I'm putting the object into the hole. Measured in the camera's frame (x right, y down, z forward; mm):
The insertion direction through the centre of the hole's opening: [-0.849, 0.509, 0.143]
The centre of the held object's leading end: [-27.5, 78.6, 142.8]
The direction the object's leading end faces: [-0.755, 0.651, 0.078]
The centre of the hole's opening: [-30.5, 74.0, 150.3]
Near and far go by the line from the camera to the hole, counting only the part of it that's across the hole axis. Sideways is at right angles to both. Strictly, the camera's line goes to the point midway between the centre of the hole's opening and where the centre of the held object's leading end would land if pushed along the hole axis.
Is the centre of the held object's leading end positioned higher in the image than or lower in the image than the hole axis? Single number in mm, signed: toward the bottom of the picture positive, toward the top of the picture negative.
+7.7
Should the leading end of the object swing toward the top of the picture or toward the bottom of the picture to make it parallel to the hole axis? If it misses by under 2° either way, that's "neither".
up
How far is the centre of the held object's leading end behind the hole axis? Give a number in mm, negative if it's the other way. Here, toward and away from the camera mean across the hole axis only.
-5.1
